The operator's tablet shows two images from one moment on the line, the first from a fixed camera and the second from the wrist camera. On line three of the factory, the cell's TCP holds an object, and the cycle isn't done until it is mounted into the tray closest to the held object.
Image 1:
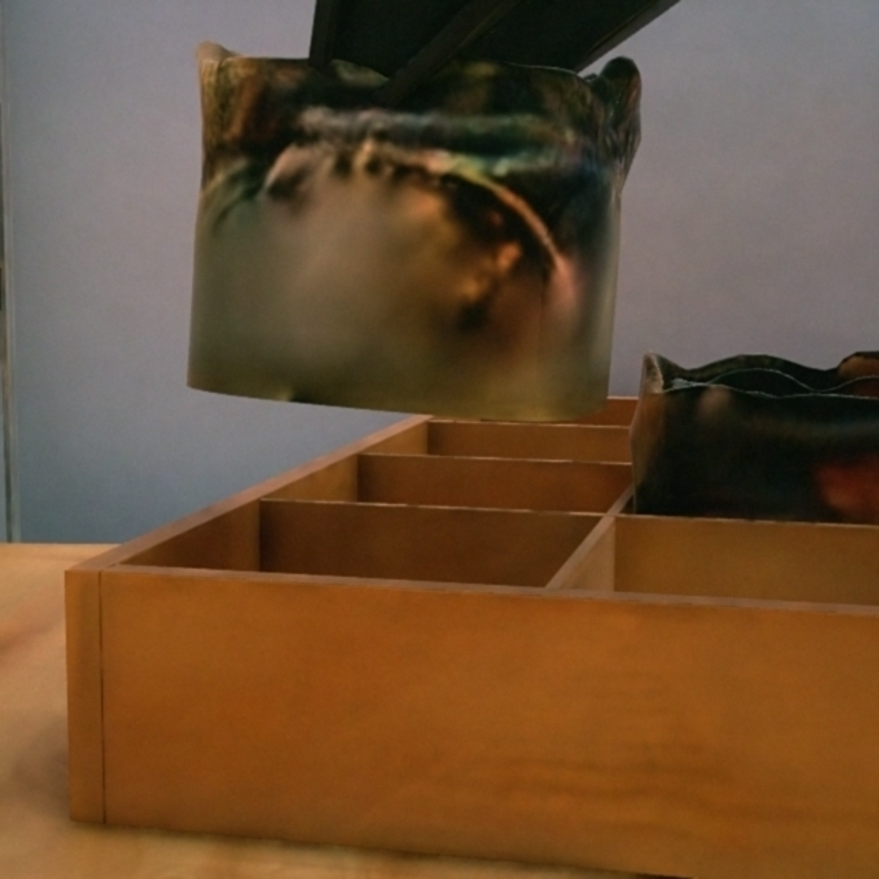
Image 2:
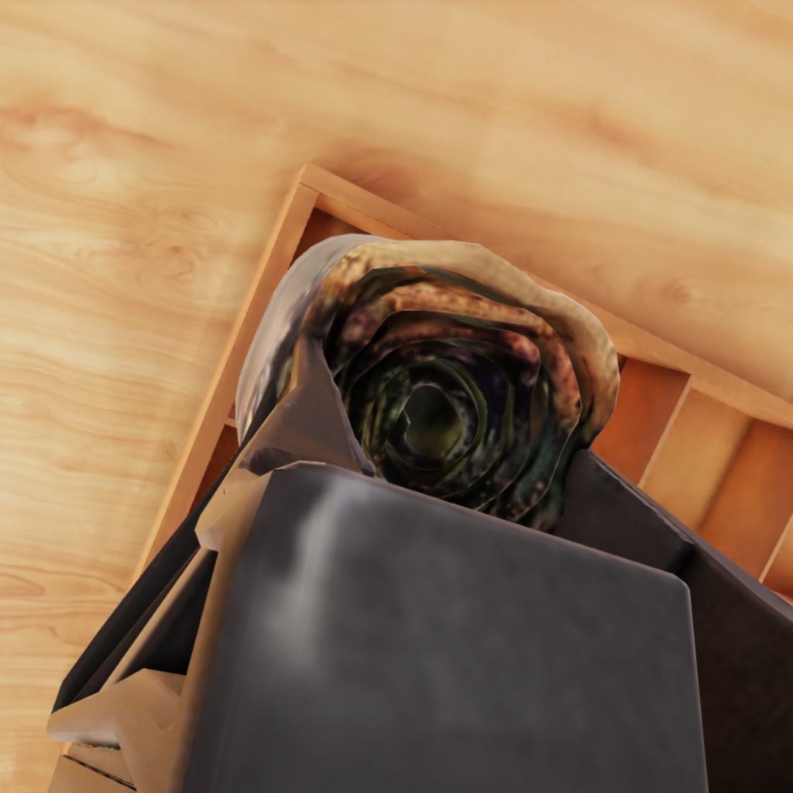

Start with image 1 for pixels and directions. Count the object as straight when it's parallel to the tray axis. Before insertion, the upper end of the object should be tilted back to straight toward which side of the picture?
Left

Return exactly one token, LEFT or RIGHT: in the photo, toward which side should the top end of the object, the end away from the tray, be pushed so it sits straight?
LEFT

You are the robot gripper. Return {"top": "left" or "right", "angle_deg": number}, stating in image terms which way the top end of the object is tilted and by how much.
{"top": "right", "angle_deg": 3}

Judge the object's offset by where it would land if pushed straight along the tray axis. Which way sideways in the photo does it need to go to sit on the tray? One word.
left

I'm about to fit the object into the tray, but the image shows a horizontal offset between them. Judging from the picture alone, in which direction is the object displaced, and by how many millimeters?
Right, 5 mm.

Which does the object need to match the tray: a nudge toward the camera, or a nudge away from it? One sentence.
It needs a nudge away from the camera.

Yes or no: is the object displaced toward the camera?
Yes
